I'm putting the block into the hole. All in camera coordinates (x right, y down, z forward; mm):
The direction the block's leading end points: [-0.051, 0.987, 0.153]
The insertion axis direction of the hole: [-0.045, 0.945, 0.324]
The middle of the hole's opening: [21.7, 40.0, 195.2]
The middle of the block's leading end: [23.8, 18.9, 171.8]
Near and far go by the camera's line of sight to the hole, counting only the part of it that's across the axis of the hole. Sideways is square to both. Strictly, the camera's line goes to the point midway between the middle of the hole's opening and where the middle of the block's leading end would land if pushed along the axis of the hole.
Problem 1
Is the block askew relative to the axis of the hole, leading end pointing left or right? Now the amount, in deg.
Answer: Right, 1°

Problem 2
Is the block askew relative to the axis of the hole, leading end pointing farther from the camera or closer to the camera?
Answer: Closer

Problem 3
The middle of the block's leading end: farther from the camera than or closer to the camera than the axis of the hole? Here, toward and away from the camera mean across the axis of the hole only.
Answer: Closer

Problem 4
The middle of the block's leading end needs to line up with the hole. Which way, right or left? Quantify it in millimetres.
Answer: Left, 3 mm
